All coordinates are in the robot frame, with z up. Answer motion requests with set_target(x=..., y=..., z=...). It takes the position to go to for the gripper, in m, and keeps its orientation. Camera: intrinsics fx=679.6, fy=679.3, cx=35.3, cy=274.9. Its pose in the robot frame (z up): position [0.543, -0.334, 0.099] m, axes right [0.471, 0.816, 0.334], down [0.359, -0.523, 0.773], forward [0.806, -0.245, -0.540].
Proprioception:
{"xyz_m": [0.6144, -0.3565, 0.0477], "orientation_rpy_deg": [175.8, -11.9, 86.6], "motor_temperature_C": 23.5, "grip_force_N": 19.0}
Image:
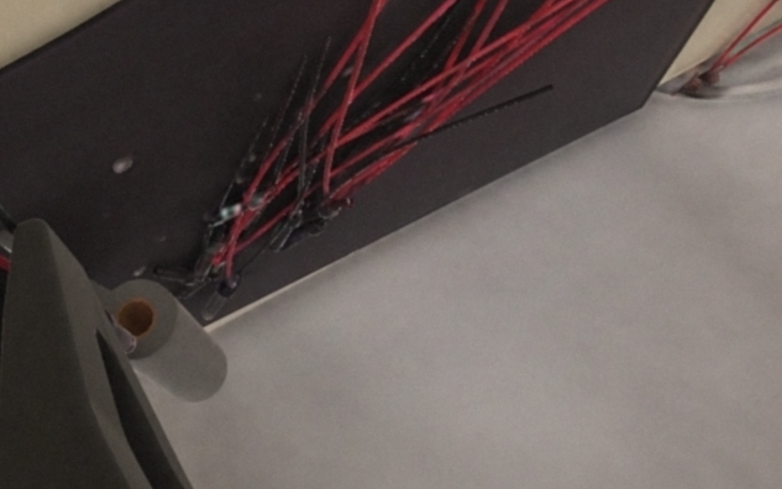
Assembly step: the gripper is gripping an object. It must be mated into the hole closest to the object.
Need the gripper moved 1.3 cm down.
set_target(x=0.6144, y=-0.3565, z=0.0347)
